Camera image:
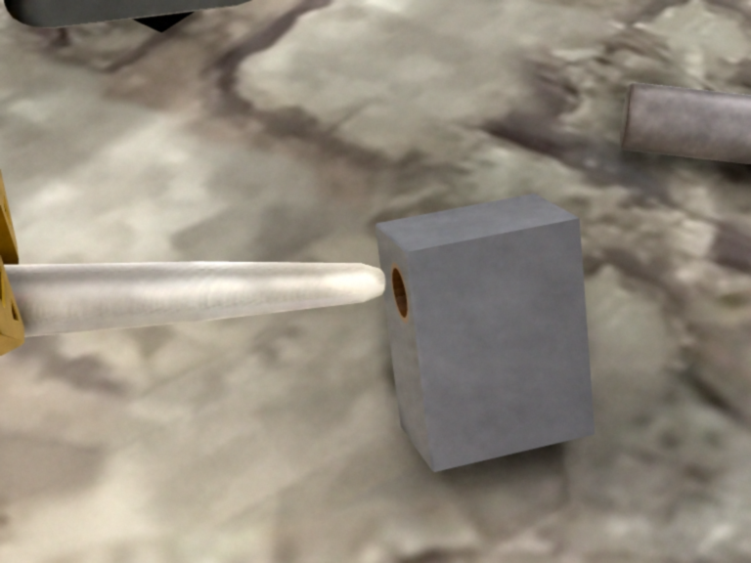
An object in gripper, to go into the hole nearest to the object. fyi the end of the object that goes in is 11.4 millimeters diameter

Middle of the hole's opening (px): (399, 292)
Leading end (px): (382, 281)
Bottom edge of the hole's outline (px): (404, 317)
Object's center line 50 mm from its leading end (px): (169, 291)
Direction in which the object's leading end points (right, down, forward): [0.95, -0.04, 0.31]
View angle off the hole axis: 77 degrees

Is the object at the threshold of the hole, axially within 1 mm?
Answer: No
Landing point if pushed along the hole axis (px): (402, 277)
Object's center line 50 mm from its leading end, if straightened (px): (171, 324)

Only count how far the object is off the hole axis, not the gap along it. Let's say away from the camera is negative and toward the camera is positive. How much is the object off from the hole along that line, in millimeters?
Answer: +6 mm

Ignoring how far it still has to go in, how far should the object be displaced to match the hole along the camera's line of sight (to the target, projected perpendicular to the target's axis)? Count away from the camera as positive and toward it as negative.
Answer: +6 mm

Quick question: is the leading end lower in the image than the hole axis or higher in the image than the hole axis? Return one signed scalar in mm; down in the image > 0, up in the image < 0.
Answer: -3

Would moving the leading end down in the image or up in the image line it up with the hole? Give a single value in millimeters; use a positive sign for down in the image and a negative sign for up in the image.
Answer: 3

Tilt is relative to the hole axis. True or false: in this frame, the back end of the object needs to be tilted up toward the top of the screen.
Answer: False

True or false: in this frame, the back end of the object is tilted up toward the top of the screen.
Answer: True

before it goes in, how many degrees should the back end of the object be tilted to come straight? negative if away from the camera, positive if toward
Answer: -6°

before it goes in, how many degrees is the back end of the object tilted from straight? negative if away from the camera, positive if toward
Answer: +6°
